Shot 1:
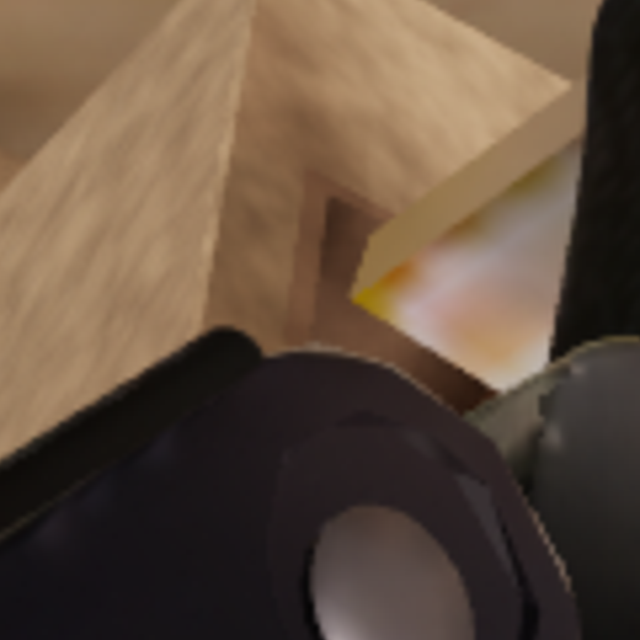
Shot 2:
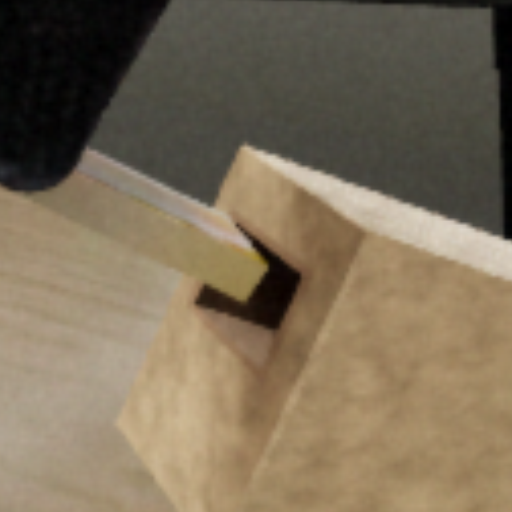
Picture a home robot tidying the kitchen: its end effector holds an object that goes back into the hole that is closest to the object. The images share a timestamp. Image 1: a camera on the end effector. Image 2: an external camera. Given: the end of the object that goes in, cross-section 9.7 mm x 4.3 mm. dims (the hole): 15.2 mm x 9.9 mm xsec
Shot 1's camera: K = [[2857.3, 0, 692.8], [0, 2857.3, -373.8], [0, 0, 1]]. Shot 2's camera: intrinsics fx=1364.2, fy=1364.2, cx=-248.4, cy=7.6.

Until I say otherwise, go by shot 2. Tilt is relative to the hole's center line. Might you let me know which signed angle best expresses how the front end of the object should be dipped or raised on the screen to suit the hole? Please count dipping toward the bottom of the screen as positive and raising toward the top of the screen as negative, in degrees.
-6°

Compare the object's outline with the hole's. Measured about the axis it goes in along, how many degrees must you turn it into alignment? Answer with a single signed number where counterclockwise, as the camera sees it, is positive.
+9 degrees

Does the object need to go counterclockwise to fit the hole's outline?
Yes

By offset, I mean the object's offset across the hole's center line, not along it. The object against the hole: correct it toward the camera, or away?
away

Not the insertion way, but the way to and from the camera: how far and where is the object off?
3.7 mm too close to the camera

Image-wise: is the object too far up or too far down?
Too far up
